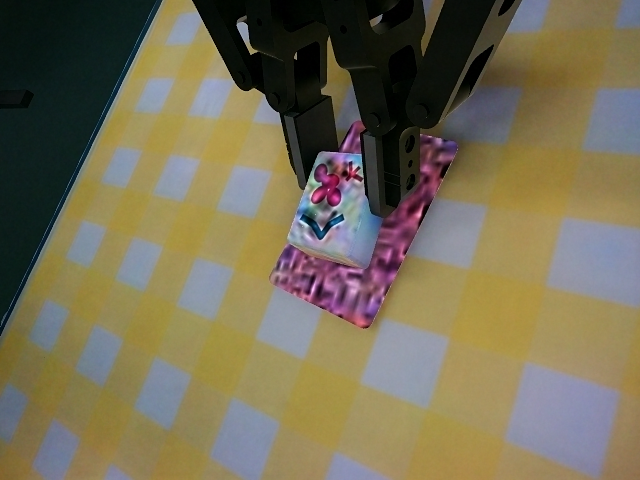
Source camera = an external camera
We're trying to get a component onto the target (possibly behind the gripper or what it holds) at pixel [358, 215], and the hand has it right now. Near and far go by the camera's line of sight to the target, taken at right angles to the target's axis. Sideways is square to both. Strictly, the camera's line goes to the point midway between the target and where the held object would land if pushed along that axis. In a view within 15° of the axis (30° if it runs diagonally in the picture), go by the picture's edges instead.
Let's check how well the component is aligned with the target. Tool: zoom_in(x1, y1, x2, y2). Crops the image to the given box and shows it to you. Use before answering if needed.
zoom_in(190, 90, 530, 430)
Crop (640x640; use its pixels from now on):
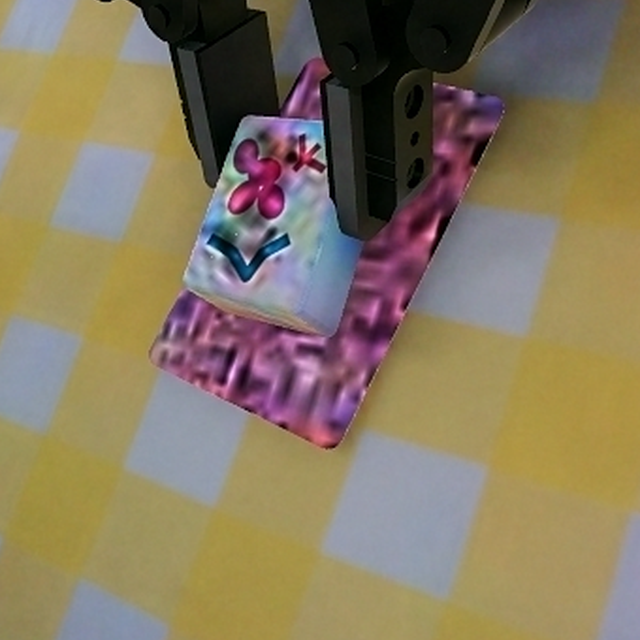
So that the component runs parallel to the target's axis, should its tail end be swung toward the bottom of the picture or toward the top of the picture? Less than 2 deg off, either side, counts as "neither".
neither
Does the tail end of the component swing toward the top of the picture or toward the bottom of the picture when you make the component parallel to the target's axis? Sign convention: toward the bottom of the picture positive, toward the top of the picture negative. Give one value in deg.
0
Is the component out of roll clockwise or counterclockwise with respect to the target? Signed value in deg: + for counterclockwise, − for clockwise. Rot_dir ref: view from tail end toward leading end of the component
9
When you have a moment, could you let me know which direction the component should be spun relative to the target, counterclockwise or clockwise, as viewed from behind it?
Clockwise
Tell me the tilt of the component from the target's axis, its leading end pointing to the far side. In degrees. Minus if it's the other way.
0
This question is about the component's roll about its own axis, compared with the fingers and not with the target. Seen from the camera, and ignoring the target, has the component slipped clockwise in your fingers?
No
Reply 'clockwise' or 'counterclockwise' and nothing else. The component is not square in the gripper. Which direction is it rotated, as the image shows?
counterclockwise
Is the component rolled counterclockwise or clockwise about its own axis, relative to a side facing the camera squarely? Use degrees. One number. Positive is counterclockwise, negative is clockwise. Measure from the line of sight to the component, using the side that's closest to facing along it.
26
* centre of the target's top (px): [316, 236]
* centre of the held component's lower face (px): [306, 240]
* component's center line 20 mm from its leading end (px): [267, 206]
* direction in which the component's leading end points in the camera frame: [0.47, 0.32, 0.82]
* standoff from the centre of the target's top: 3 mm
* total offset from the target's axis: 2 mm
